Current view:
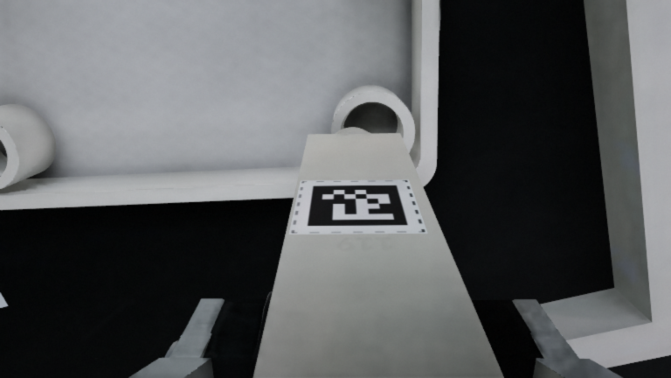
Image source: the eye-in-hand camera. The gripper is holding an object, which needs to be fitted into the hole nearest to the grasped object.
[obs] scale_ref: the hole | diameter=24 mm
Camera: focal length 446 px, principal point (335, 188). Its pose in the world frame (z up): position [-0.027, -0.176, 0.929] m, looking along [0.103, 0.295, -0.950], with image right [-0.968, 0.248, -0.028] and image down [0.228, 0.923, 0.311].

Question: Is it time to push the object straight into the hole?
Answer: No. Swing the object's rear end 5.7° toward the top of the picture, pivoting on its leading end. Move the object 7.5 mm to the right and 6.6 mm toward the top of the picture. Then slide it straight in.
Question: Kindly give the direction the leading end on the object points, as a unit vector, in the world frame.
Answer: [-0.01, -0.10, -0.99]
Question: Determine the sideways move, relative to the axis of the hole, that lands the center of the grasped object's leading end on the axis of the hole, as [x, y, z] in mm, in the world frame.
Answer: [-8.9, -4.5, 0.0]
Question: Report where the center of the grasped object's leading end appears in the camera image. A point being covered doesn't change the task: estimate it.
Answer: (352, 151)
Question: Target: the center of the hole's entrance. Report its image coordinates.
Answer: (371, 133)
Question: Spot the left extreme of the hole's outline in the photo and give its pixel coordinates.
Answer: (340, 133)
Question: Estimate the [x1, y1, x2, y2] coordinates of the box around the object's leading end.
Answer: [326, 126, 378, 175]
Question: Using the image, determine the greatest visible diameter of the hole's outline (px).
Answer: 63
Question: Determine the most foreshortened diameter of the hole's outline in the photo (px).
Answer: 61
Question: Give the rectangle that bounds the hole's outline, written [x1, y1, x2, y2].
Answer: [340, 102, 403, 163]
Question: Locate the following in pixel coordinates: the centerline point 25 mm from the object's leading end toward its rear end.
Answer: (354, 175)
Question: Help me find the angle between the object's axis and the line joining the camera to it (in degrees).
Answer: 19.1
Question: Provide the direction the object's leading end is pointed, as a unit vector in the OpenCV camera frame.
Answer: [0.01, -0.40, 0.91]
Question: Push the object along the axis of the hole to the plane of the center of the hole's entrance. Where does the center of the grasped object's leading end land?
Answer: (352, 150)
